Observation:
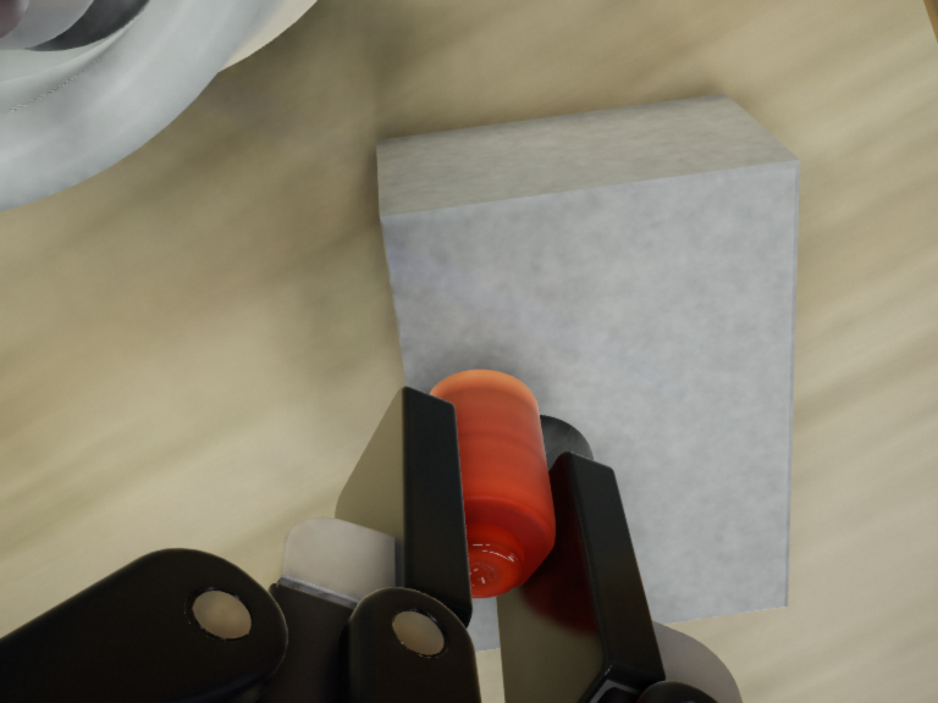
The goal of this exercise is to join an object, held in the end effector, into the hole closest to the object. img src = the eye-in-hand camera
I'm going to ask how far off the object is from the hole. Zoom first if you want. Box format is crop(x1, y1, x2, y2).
crop(260, 240, 720, 700)
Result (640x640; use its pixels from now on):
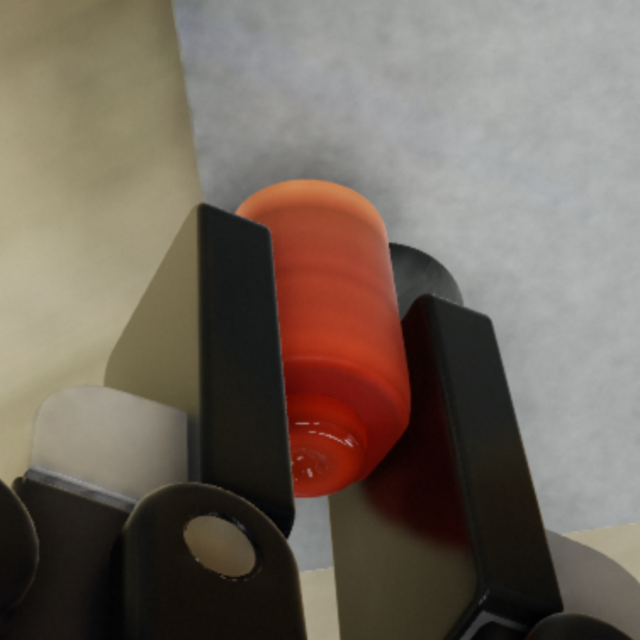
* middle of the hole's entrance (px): (372, 322)
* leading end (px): (307, 236)
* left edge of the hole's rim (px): (282, 341)
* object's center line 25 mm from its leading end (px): (303, 436)
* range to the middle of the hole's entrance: 16.3 cm
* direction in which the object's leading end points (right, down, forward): [0.02, -0.65, 0.76]
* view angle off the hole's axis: 34°
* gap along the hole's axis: 2.2 mm
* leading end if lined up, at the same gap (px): (375, 333)
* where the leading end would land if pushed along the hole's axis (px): (305, 225)

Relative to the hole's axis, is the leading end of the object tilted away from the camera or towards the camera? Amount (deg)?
towards, 12°

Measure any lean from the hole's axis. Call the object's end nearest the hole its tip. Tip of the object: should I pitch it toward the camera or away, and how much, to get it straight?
Away, 12°

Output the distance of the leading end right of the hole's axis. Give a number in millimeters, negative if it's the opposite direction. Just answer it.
-4.7

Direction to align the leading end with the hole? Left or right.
right

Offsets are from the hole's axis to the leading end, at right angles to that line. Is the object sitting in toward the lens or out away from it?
in

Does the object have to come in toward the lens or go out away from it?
out

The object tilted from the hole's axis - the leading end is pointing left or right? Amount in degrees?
right, 8°

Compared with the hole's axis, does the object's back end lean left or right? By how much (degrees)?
left, 8°
